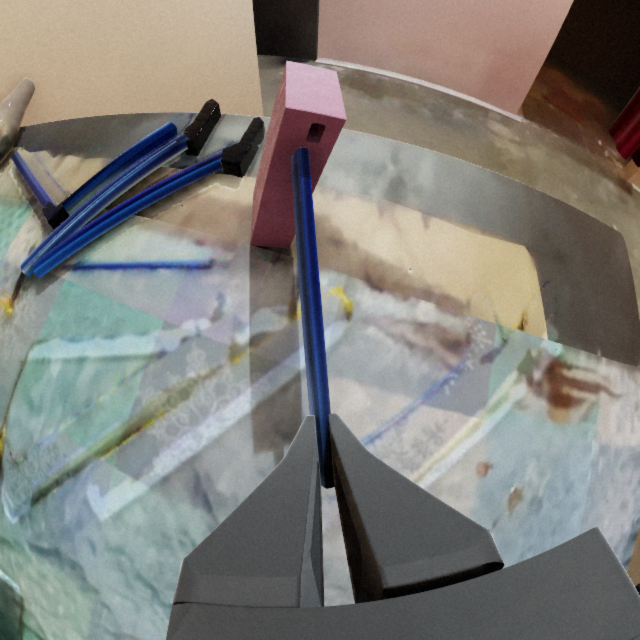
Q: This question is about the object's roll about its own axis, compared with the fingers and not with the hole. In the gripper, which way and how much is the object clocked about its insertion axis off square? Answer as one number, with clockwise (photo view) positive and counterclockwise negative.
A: 26°
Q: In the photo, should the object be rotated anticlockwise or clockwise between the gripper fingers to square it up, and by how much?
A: It should be rotated 26° anticlockwise between the fingers.
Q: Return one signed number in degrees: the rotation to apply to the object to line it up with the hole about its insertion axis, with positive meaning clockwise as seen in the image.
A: -9
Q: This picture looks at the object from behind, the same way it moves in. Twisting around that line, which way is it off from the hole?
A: Clockwise.
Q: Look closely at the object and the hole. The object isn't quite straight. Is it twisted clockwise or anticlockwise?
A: clockwise
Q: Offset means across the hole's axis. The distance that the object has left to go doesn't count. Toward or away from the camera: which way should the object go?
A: Toward the camera
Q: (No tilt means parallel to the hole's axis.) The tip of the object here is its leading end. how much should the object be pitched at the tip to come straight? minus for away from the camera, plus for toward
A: -14°
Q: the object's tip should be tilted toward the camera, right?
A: no
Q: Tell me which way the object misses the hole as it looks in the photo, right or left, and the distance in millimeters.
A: Left, 6.9 millimeters
